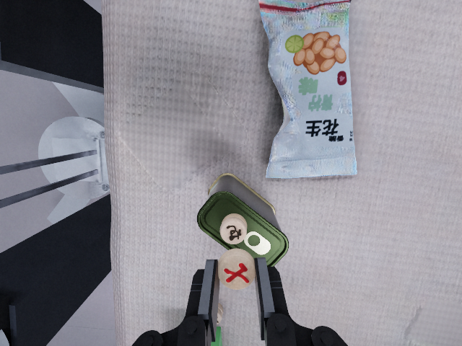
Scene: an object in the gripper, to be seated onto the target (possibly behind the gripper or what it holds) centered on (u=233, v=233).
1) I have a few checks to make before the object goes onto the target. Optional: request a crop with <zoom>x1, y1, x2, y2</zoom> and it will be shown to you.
<zoom>170, 190, 290, 310</zoom>
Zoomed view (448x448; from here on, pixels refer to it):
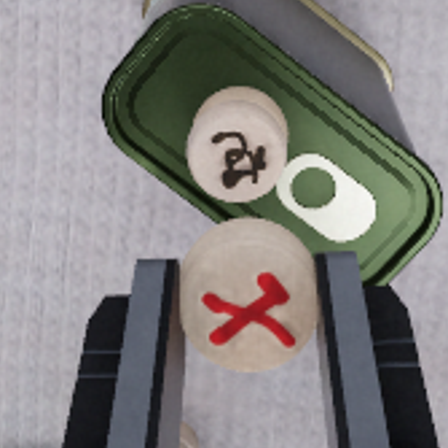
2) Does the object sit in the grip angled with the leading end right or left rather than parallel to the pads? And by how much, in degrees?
0°
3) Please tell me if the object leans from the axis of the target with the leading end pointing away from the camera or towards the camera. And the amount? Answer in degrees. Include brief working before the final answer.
Leading end at [248, 278]
10 mm back along its center line: [248, 309]
If it were straight, that would be at [248, 313]
The difference has a component of 4.0 px towards the camera
At about 5.45 px/mm, that's 4.0 / 5.45 = 0.7 mm
Its tail end leans asin(0.7 / 10) = 4° that way, so its leading end points away from the camera
Answer: 4° away
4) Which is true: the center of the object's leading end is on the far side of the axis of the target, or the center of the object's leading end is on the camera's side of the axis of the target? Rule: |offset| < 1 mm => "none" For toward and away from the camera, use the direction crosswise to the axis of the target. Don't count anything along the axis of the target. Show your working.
Leading end at [248, 278], target at [236, 159]
Gap along the axis ≈ 58.1 mm
Pushed straight on, it lands at [250, 137]
Its miss has a component of 23.1 px towards the camera
Scale that way ≈ 3.88 px/mm
Offset = 23.1 / 3.88 = 6.0 mm
Answer: camera's side
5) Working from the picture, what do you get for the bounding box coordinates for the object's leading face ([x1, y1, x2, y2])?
[182, 214, 315, 340]
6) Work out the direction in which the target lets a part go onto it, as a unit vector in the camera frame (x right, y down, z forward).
[0.03, -0.20, 0.98]
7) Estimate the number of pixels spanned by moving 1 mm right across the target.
4.1
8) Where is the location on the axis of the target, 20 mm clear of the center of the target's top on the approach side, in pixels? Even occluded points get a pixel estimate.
[234, 201]
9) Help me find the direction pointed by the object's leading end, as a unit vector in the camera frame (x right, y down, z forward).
[0.03, -0.13, 0.99]
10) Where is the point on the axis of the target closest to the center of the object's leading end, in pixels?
[230, 307]
